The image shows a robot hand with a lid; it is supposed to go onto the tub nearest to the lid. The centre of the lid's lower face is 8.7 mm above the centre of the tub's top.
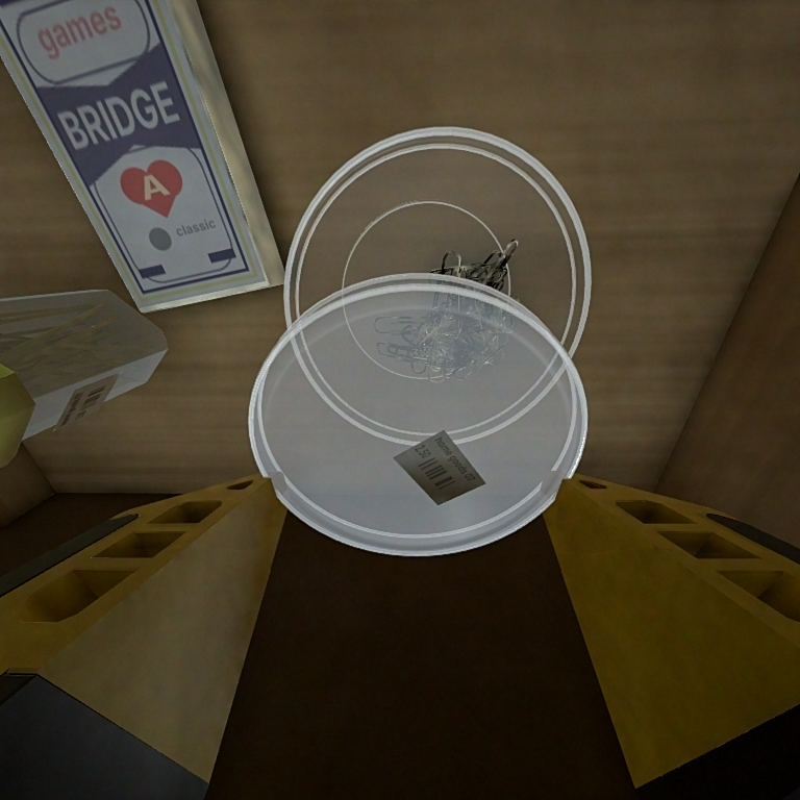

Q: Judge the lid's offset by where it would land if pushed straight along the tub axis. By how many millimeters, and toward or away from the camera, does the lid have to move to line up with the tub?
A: 32.4 mm toward the camera.

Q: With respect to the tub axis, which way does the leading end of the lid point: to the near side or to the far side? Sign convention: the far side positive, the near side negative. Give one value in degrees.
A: -5

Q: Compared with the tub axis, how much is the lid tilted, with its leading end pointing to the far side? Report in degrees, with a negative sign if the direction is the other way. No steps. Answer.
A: -5
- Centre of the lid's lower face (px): [414, 438]
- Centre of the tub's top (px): [433, 321]
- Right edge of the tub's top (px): [592, 298]
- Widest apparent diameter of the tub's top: 326 px
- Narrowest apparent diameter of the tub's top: 304 px
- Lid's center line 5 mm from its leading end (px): [414, 449]
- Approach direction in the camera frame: [0.03, -0.43, 0.90]
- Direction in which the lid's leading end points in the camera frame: [0.03, -0.50, 0.87]
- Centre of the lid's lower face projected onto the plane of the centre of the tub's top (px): [413, 424]
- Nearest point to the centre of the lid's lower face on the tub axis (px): [436, 327]
